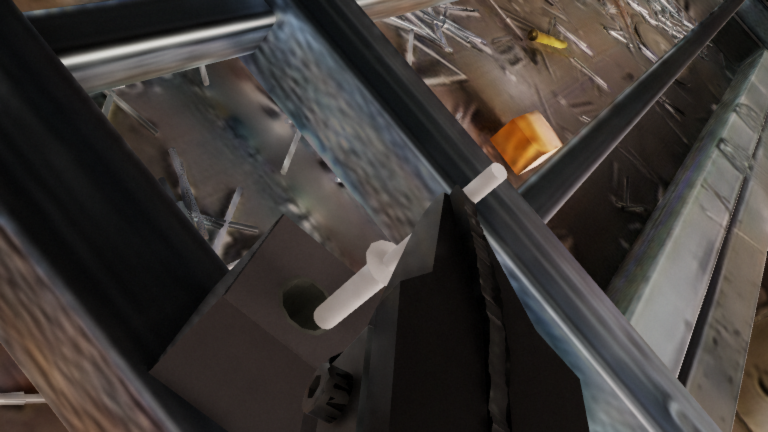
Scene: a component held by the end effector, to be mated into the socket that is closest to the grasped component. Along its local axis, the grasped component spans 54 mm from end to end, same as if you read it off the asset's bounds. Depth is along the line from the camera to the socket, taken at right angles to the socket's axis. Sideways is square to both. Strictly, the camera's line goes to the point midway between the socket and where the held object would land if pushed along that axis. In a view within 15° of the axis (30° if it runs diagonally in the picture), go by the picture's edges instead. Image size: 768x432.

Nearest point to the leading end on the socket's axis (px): (309, 302)
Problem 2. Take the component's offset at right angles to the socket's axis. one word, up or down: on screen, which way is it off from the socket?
down
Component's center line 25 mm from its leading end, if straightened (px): (402, 252)
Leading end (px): (324, 317)
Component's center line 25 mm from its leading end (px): (391, 261)
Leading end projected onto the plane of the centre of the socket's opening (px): (322, 319)
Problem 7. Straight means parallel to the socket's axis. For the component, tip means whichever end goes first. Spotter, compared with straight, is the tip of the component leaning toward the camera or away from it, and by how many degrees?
Away from the camera, 8°
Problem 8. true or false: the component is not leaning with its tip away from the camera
false
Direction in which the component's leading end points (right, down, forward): [-0.51, 0.48, 0.71]
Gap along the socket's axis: 0.09 cm
